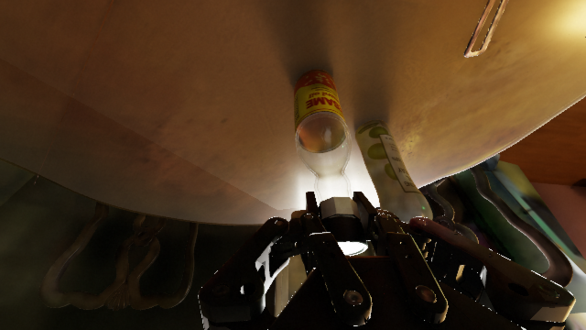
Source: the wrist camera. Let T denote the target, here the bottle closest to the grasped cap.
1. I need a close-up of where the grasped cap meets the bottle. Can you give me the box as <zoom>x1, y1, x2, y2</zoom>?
<zoom>290, 180, 390, 280</zoom>
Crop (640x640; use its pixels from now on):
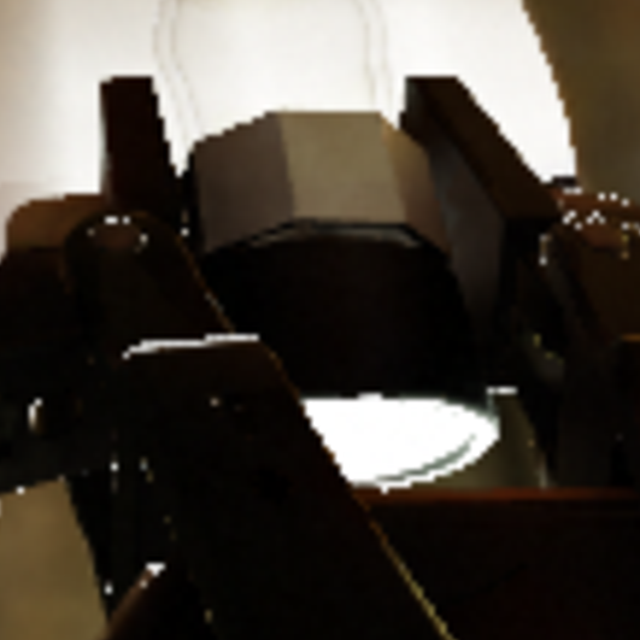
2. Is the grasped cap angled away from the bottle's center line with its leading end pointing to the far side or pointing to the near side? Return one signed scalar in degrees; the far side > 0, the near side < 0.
-1
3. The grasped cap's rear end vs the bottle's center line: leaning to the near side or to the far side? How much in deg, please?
far side, 1°
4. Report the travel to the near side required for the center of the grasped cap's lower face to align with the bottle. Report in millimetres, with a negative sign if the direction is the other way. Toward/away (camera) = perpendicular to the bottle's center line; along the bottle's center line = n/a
3.7
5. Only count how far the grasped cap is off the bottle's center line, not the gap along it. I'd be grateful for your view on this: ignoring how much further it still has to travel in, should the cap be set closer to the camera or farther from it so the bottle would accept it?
closer
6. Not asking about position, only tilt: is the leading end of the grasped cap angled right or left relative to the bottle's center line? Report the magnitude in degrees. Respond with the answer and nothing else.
0°
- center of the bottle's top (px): (317, 278)
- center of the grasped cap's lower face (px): (303, 299)
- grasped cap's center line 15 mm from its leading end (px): (326, 432)
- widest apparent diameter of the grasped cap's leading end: 306 px
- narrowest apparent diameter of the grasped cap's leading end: 122 px
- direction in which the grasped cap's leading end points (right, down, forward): [-0.02, -0.76, 0.65]
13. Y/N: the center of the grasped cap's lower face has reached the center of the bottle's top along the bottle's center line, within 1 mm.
yes
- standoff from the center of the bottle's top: 0.6 mm
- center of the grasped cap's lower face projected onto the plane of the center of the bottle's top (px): (302, 294)
